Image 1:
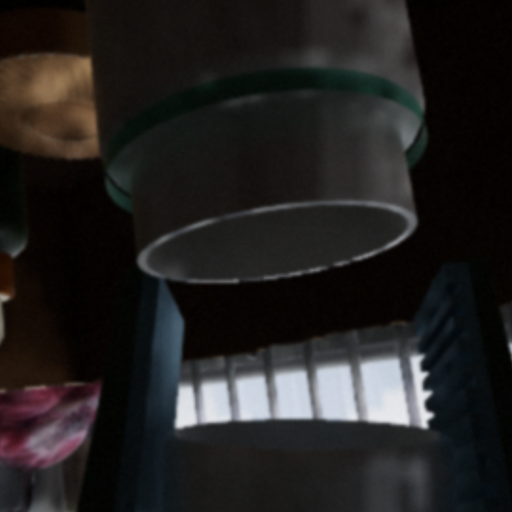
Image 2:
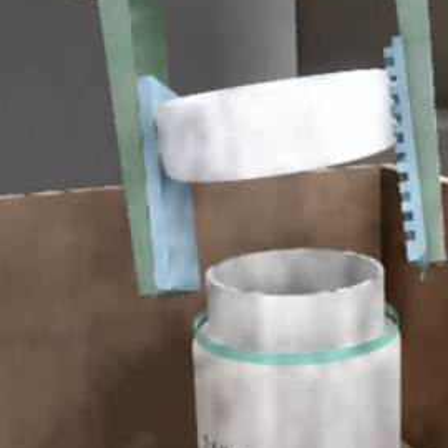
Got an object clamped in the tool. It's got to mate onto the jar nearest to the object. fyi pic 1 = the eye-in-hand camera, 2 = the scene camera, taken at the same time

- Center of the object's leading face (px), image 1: (303, 430)
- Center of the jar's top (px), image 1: (276, 251)
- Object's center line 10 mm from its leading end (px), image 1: (304, 488)
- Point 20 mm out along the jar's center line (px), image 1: (294, 378)
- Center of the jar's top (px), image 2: (295, 269)
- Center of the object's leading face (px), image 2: (284, 158)
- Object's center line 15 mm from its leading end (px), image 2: (272, 88)
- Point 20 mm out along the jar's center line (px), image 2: (293, 188)
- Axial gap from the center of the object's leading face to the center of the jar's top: 29.5 mm
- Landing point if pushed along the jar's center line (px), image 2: (287, 289)
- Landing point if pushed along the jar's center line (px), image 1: (281, 271)
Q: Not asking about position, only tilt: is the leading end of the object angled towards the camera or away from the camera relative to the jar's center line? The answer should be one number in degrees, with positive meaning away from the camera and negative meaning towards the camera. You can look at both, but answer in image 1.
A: 0
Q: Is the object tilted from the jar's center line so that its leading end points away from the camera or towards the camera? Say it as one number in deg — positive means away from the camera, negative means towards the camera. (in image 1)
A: 0
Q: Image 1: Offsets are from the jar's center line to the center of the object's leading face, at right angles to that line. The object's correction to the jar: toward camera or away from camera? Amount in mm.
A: Toward camera, 16.5 mm.
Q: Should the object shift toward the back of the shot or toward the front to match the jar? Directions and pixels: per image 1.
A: Toward the front
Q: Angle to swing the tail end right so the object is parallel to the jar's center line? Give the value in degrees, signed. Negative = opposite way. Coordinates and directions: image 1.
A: 7
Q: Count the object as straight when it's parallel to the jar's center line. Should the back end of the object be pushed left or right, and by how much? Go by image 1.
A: Right, 7°
